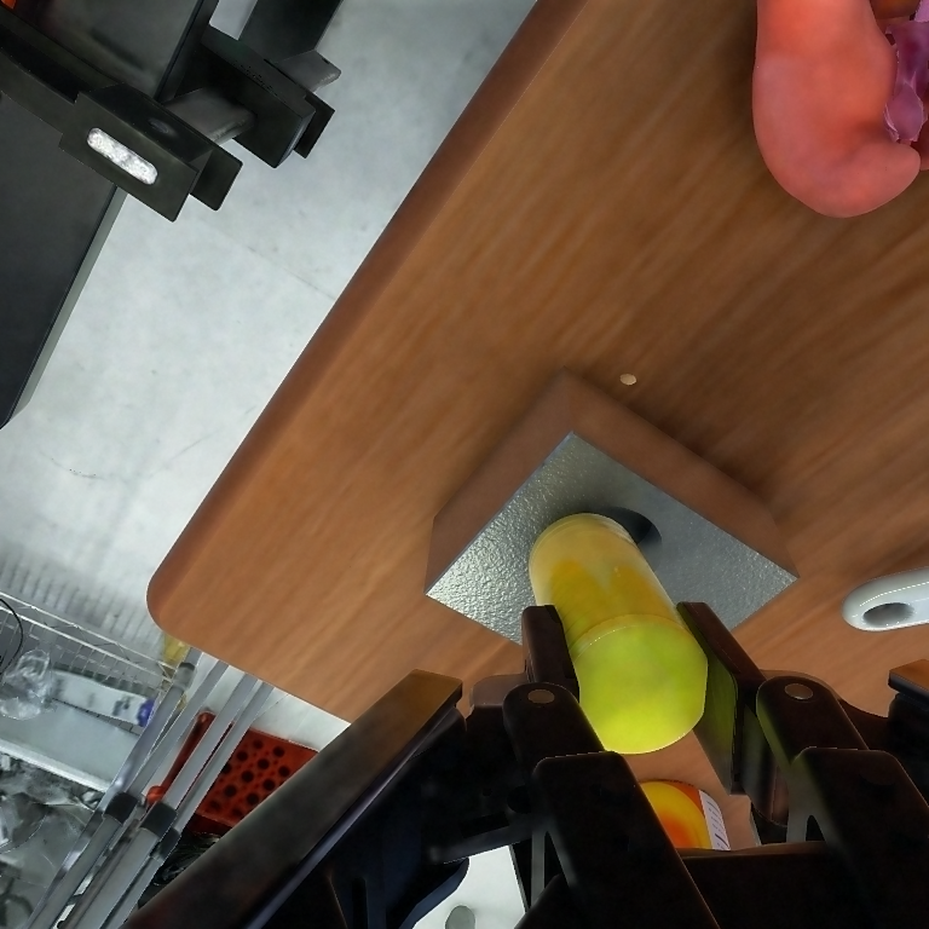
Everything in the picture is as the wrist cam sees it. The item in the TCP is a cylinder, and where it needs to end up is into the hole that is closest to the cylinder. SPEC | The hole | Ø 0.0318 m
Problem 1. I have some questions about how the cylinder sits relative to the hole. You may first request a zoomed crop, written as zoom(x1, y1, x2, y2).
zoom(400, 430, 800, 830)
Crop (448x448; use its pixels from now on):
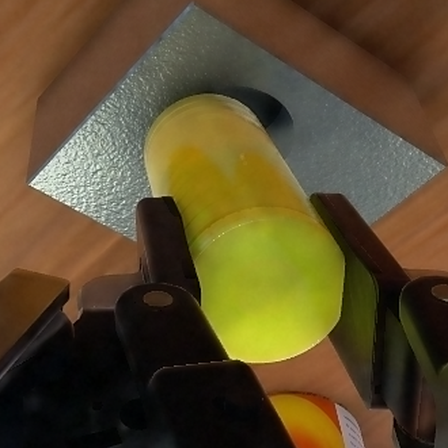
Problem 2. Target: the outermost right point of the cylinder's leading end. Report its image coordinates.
[265, 139]
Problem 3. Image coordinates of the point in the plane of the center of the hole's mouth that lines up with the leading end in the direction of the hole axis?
[202, 135]
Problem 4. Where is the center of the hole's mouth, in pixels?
[228, 138]
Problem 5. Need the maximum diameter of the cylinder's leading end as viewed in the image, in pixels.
123 px
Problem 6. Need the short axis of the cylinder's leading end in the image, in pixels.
111 px
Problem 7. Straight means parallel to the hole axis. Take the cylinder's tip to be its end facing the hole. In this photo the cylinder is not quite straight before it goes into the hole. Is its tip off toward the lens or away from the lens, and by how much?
Away from the lens, 16°
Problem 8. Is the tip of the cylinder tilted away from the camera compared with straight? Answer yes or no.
yes
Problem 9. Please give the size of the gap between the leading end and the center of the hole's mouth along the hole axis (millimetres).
5.4 mm
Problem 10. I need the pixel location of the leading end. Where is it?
[204, 150]
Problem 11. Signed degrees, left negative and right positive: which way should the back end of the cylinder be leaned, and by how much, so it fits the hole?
-8°
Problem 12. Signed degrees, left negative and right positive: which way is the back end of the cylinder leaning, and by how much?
+8°
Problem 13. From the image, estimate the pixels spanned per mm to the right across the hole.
4.1
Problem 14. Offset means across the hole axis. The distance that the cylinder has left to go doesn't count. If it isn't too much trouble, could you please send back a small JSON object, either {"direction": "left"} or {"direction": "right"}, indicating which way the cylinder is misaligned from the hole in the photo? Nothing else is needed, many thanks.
{"direction": "left"}
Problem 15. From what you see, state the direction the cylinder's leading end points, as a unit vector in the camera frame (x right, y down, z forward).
[-0.03, -0.28, 0.96]
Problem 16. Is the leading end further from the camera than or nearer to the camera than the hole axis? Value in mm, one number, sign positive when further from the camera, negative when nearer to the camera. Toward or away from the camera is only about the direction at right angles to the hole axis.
-1.7
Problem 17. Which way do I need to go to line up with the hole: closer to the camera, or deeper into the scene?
Deeper into the scene.
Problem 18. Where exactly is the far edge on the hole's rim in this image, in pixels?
[234, 185]
